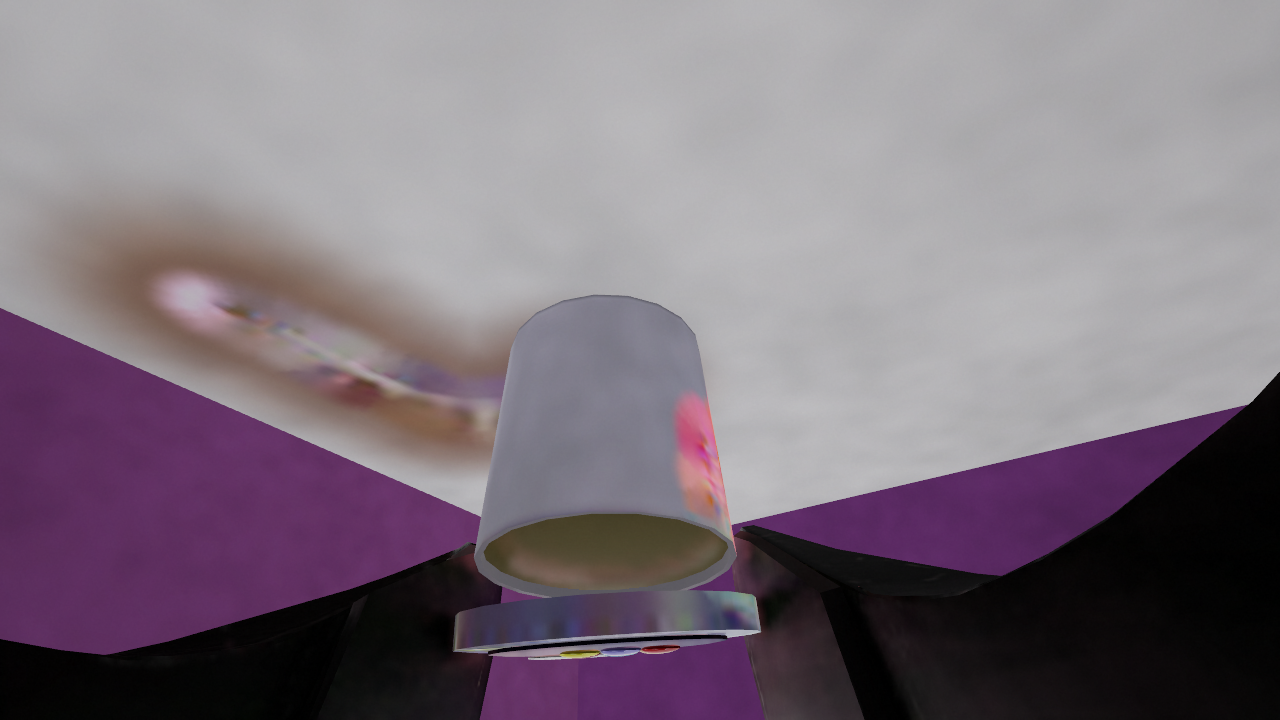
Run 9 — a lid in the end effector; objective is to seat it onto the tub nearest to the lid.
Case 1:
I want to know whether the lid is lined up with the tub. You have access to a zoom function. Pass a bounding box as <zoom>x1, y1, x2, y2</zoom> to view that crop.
<zoom>310, 240, 790, 720</zoom>
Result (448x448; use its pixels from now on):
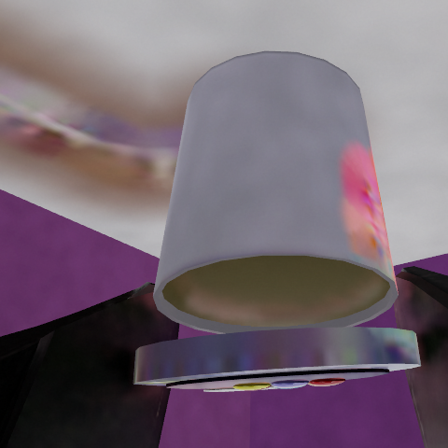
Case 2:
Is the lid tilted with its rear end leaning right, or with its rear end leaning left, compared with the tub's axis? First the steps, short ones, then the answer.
Leading end at x=278, y=344
10 mm back along its center line: x=280, y=409
If it were straight, that would be at x=278, y=408
The difference has a component of 1.8 px right
At about 6.09 px/mm, that's 1.8 / 6.09 = 0.3 mm
Its rear end leans asin(0.3 / 10) = 2° that way, so its leading end points left
Final answer: Right
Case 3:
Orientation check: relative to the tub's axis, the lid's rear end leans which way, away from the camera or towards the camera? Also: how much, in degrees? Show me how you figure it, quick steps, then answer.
If it were straight, the lid would be seen about 75° from end-on
It's seen about 85° from end-on
Its rear end leans 85 - 75 = 10° away from the camera, so its leading end points towards the camera
Final answer: 10 deg away
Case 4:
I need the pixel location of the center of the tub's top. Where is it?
x=277, y=302
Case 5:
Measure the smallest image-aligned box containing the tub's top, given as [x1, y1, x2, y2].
[199, 273, 353, 326]
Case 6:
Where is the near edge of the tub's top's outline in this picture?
x=277, y=272
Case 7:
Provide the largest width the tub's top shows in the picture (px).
154
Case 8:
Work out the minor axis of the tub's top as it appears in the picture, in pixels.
53
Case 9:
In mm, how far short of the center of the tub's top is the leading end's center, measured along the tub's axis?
7.4 mm
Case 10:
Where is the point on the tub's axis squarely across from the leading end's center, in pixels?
x=277, y=344
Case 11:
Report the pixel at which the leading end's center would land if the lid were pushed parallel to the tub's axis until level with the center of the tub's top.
x=278, y=302
